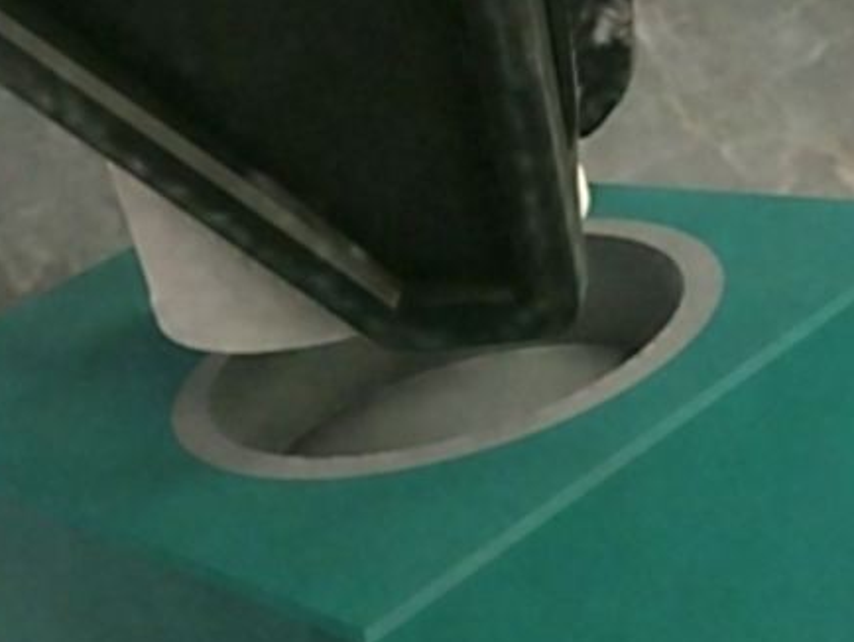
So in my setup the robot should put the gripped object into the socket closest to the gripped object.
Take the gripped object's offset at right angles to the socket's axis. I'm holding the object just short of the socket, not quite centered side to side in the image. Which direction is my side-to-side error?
Leftward.
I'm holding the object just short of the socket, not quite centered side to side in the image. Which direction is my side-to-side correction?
Rightward.
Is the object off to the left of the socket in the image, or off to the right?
It's off to the left.
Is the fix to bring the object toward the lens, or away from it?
Toward the lens, 3.6 mm.
